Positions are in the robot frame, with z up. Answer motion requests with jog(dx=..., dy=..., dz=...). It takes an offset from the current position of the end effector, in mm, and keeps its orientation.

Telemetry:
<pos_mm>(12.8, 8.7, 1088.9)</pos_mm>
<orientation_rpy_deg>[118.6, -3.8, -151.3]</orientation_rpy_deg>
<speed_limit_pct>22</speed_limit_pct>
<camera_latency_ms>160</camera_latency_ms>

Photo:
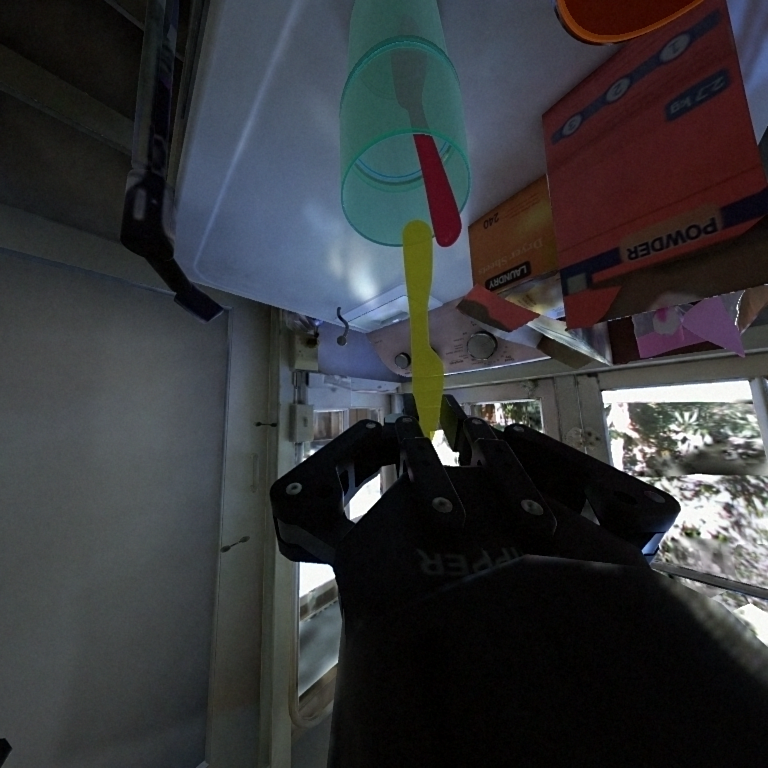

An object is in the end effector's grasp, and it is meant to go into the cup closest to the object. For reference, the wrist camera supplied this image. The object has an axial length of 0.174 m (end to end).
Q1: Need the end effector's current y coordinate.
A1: 8.7
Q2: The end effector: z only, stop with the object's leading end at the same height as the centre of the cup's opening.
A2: jog(dx=0.0, dy=0.0, dz=-0.3)
